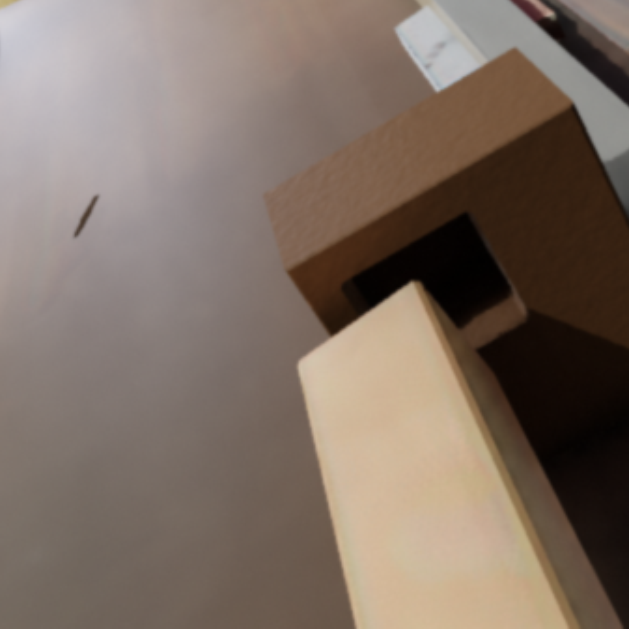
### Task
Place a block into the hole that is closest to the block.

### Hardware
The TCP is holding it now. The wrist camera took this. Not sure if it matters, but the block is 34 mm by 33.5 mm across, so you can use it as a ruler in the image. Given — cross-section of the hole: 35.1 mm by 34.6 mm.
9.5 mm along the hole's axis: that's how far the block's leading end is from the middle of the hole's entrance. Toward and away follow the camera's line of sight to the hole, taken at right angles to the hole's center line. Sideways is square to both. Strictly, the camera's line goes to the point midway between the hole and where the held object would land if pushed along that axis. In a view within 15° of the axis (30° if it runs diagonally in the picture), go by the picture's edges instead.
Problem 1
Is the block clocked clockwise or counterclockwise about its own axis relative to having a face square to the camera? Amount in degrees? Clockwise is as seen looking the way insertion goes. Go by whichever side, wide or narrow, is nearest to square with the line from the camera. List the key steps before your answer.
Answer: Across its leading end, its midline runs from [337, 409] to [456, 326]
Square to the camera, that would run from [328, 394] to [465, 342]
So it's rolled about 17° counterclockwise
So: Counterclockwise, 17°
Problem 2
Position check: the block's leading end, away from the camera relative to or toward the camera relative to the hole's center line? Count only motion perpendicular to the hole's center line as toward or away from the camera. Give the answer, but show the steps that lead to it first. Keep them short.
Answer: Leading end at [396, 368], hole at [437, 302]
Gap along the axis ≈ 9.5 mm
Pushed straight in, it lands at [387, 345]
Its miss has a component of 18.7 px away from the camera
Scale that way ≈ 3.52 px/mm
Offset = 18.7 / 3.52 = 5.3 mm
So: Away
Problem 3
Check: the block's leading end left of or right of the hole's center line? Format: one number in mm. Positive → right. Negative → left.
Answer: -14.9
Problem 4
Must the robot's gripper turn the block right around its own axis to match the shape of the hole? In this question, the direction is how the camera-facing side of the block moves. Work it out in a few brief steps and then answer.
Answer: Across its leading end, its midline runs from [337, 409] to [456, 326]
Matched to the hole, that would run from [333, 403] to [461, 332]
So it's rolled about 7° left
So: Yes
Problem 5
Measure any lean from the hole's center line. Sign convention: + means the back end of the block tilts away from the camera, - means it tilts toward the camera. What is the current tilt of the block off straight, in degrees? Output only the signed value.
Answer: -2
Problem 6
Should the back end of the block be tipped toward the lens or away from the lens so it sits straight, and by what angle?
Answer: Away from the lens, 2°
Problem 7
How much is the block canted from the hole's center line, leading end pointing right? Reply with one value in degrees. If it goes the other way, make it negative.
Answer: 1
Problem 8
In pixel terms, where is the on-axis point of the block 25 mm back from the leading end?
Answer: [421, 434]
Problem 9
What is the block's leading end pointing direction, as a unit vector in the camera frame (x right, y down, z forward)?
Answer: [-0.16, -0.40, 0.90]
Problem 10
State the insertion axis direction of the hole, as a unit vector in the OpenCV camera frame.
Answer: [-0.19, -0.41, 0.89]
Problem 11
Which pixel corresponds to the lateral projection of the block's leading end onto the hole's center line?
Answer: [448, 323]
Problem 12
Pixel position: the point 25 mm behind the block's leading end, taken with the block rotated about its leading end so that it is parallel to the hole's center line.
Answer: [424, 435]
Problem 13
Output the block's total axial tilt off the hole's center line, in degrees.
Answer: 2°
